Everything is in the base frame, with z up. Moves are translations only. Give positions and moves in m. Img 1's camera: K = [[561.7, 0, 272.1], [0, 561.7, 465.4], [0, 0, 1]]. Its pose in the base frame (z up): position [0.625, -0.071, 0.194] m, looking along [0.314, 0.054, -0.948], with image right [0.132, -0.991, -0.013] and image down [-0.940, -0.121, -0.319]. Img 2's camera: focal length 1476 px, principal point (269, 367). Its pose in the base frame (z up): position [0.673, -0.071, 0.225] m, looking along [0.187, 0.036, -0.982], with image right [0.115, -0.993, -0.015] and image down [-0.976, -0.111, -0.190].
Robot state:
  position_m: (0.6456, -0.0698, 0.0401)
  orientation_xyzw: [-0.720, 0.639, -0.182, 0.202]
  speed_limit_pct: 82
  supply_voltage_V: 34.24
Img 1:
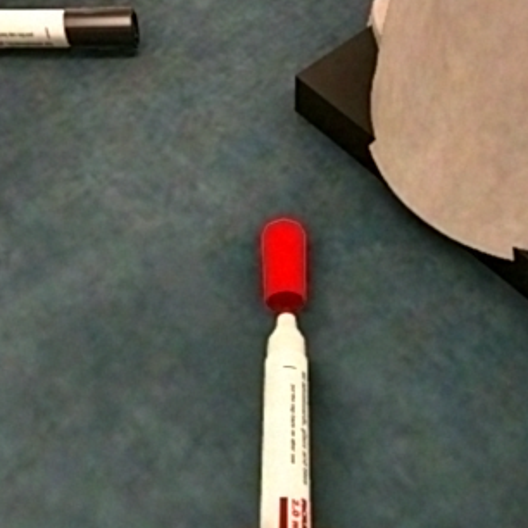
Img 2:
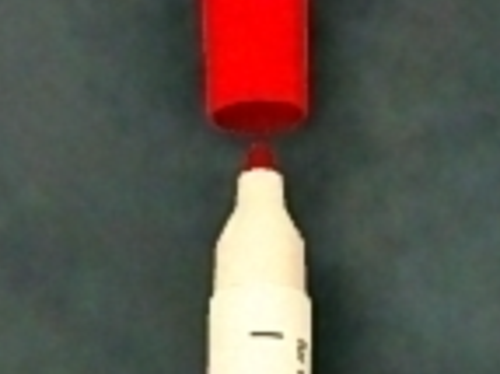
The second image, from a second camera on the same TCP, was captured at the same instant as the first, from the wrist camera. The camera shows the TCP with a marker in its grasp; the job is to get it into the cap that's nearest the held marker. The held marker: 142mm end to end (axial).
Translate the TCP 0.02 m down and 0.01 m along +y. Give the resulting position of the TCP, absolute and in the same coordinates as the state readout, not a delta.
(0.6456, -0.0598, 0.0201)
